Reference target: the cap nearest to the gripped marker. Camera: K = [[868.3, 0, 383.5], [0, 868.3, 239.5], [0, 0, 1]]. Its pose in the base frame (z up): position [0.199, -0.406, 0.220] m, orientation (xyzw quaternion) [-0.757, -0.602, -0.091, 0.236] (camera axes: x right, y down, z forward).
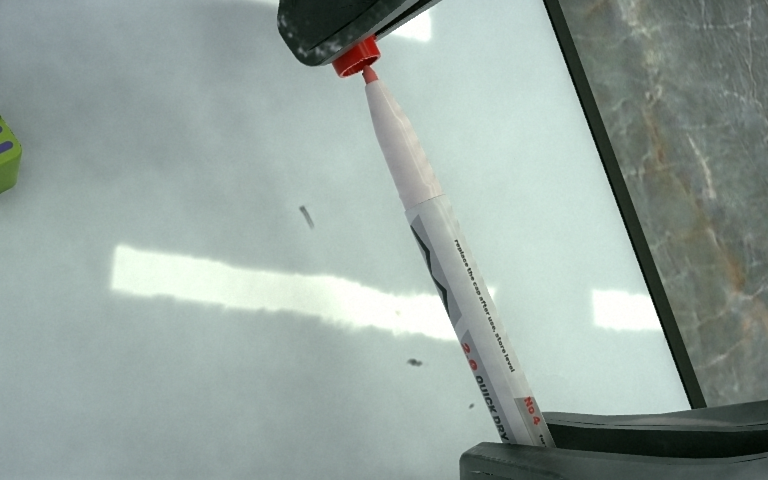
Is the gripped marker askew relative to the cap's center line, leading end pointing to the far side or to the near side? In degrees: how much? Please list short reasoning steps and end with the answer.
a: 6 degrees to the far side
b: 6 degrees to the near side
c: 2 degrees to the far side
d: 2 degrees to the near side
If it were straight, the gripped marker would be seen about 78° from end-on
It's seen about 76° from end-on
Its tail end leans 78 - 76 = 2° to the near side, so its leading end points to the far side
Answer: c

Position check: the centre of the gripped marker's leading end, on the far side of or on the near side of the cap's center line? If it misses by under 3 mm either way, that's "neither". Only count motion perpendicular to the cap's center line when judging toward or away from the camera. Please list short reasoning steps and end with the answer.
Leading end at (365, 66), cap at (360, 66)
Gap along the axis ≈ 0.9 mm
Pushed straight in, it lands at (363, 62)
Its miss has a component of 1.8 px to the near side
Scale that way ≈ 0.94 px/mm
Offset = 1.8 / 0.94 = 1.9 mm
Answer: neither

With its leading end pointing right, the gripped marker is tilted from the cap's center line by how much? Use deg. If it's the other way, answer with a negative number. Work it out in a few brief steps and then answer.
Leading end at (365, 66)
50 mm back along its center line: (456, 276)
If it were straight, that would be at (470, 270)
The difference has a component of 15.0 px left
At about 4.64 px/mm, that's 15.0 / 4.64 = 3.2 mm
Its tail end leans asin(3.2 / 50) = 4° that way, so its leading end points right
Answer: 4

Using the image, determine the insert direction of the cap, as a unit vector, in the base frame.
[-0.97, -0.24, 0.02]

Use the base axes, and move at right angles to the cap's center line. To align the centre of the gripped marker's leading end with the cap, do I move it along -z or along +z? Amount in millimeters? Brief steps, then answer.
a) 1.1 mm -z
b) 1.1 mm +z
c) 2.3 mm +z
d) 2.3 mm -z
Move right ≈ -1.1 mm, along [-0.20, 0.81, 0.55]
Move to the far side ≈ 2.0 mm, along [-0.15, 0.53, -0.84]
z: -1.1 × 0.55 + 2.0 × -0.84 = -2.3 mm
Answer: d

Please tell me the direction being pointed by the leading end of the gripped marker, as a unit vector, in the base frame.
[-0.99, -0.16, 0.01]

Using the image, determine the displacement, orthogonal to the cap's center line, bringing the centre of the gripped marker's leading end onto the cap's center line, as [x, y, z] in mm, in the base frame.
[-0.1, 0.1, -2.2]

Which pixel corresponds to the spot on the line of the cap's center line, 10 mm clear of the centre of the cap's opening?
(380, 106)

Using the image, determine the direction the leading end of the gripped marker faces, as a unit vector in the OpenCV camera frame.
[-0.39, -0.92, 0.06]

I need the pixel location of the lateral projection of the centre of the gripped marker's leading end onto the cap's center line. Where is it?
(361, 70)
